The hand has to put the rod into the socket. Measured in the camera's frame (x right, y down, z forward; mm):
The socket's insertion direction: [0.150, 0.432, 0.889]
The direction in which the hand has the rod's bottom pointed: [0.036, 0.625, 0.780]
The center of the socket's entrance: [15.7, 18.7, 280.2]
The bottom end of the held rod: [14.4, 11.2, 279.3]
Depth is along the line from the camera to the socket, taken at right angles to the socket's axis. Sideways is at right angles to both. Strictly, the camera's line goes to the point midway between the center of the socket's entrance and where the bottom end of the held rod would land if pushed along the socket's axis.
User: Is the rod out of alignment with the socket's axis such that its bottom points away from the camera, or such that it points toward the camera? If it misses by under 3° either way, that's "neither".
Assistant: Toward

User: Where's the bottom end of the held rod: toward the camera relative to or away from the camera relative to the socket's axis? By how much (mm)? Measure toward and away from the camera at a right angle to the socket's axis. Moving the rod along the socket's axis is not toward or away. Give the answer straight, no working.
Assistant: Away, 6.4 mm

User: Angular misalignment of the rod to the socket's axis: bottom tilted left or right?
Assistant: Left
